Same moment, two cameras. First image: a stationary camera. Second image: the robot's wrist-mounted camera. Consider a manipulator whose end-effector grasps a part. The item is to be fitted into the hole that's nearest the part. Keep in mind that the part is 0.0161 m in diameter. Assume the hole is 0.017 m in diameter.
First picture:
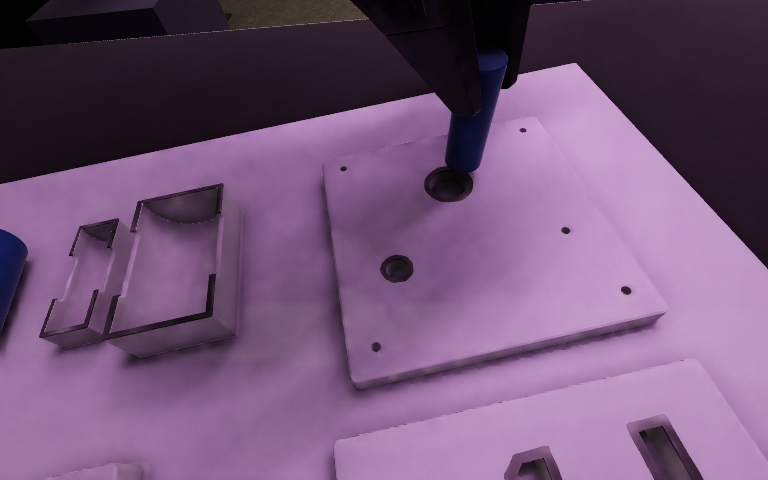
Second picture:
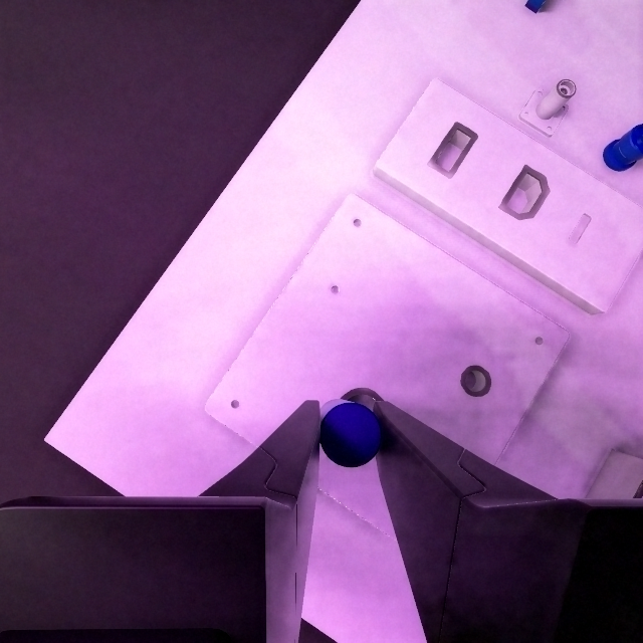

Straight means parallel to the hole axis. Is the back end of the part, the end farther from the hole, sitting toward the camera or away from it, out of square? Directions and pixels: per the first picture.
Toward the camera

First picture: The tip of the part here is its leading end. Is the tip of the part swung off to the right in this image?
No.

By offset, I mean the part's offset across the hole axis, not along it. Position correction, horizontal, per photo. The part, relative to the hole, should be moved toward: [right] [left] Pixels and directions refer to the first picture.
Left

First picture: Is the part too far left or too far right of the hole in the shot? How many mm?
Right, 5.6 mm

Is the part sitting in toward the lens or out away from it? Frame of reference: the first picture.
out

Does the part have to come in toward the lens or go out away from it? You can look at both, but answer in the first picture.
in
